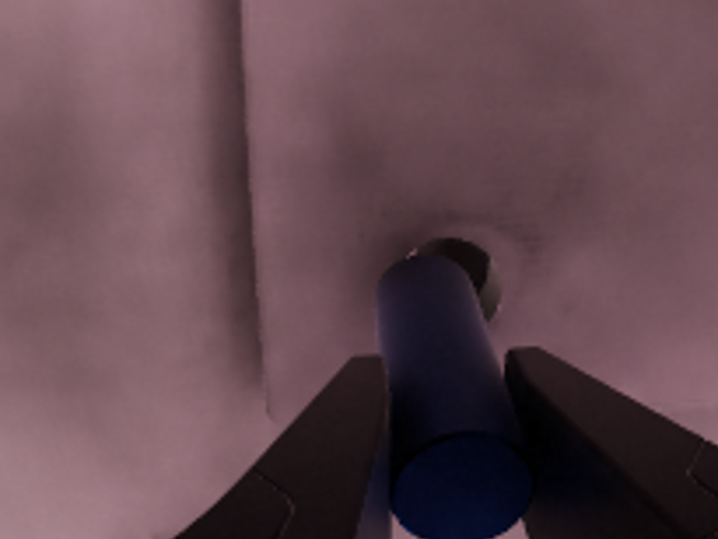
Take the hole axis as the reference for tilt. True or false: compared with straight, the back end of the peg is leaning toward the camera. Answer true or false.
false
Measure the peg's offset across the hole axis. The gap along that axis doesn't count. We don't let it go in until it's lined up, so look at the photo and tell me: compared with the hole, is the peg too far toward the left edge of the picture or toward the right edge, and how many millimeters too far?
Toward the left edge, 4.0 mm
